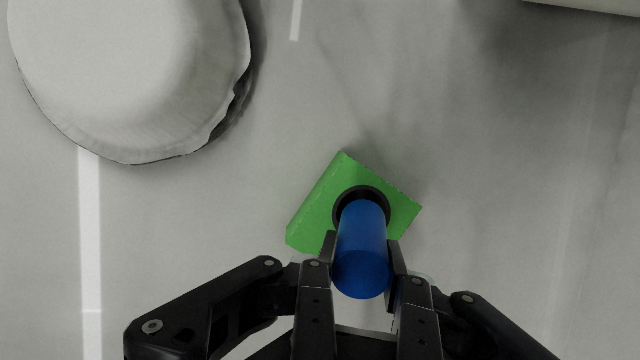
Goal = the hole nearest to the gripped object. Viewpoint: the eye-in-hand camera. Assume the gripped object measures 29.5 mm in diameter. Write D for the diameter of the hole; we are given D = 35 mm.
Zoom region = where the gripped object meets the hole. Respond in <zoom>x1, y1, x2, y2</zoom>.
<zoom>290, 180, 420, 310</zoom>
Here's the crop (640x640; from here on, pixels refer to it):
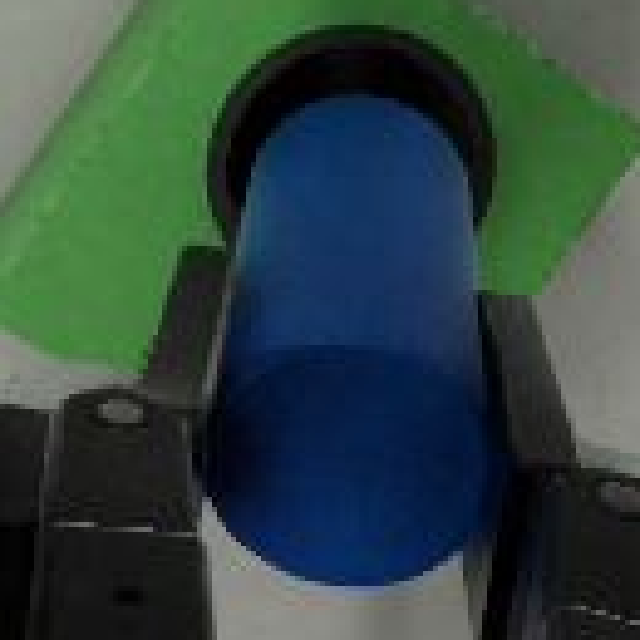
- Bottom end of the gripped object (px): (358, 192)
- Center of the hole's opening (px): (352, 168)
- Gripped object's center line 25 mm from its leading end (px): (353, 285)
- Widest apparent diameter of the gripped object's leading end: 218 px
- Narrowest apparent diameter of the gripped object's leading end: 193 px
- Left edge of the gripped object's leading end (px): (250, 183)
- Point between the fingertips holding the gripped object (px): (347, 344)
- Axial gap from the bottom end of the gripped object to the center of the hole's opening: 4.3 mm
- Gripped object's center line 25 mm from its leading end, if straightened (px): (404, 254)
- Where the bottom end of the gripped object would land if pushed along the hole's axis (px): (351, 183)

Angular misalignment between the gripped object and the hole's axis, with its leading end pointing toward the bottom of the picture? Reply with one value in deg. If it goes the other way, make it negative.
-9

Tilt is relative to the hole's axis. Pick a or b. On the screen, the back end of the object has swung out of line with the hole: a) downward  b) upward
a

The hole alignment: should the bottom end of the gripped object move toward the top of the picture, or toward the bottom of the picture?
Up

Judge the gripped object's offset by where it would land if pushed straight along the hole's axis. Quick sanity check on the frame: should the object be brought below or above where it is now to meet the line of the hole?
Above

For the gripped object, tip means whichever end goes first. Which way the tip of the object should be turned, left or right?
It should be turned to the left.

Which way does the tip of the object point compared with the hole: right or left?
Right
